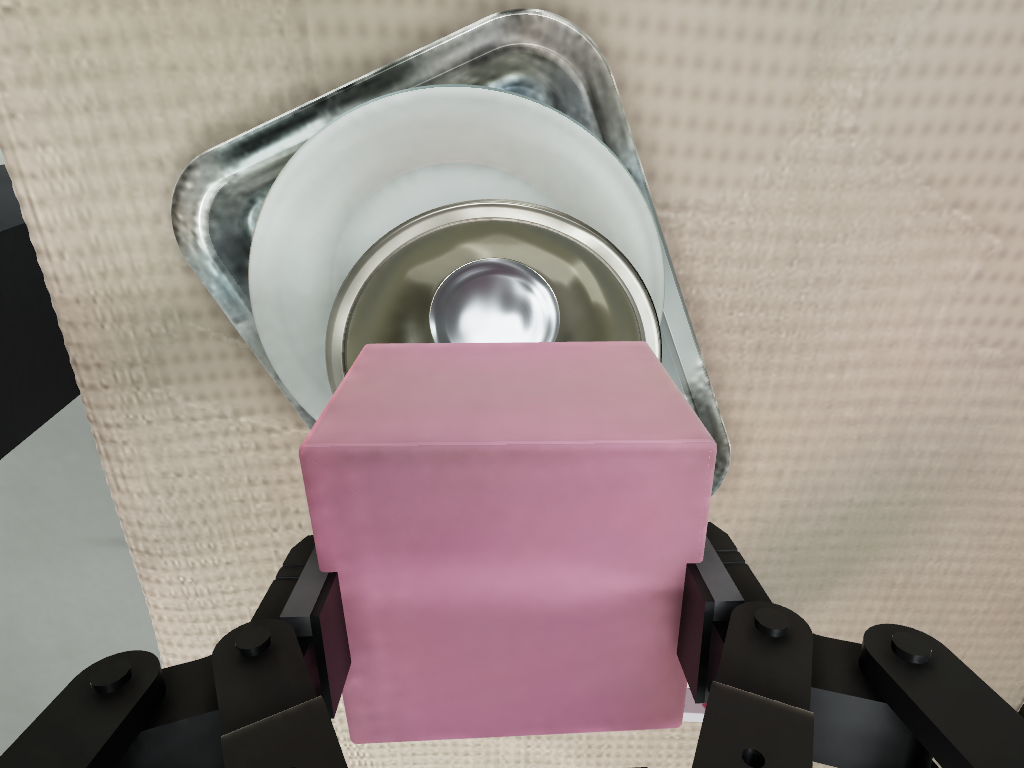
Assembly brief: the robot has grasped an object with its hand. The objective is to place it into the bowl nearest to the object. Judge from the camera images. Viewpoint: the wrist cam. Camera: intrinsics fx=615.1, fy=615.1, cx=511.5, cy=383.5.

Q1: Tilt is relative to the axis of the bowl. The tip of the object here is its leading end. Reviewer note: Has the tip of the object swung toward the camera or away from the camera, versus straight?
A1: The tip has swung 6° away from the camera.
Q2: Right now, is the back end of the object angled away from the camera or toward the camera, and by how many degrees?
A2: Toward the camera, 6 degrees
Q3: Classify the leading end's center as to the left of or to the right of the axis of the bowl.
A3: Right
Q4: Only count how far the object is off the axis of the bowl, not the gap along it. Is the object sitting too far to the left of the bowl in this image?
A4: No
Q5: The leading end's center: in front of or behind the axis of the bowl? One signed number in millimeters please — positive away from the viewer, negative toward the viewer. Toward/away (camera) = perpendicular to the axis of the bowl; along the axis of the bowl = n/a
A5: -15
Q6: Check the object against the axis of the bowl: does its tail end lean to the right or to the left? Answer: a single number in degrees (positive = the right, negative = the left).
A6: 0
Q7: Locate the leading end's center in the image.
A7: (510, 462)
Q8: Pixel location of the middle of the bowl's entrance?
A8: (495, 371)
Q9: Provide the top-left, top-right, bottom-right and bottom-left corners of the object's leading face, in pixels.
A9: (363, 342), (647, 334), (634, 564), (392, 572)
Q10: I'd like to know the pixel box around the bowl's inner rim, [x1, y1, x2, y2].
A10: [341, 218, 646, 492]
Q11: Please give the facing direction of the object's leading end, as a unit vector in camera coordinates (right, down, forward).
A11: [-0.02, -0.38, 0.92]
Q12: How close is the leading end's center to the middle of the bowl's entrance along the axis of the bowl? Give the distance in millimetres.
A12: 85 mm
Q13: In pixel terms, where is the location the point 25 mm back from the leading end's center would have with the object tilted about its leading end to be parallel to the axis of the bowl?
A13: (512, 523)
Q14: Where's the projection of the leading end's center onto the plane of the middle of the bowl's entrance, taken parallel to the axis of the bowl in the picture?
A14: (505, 337)
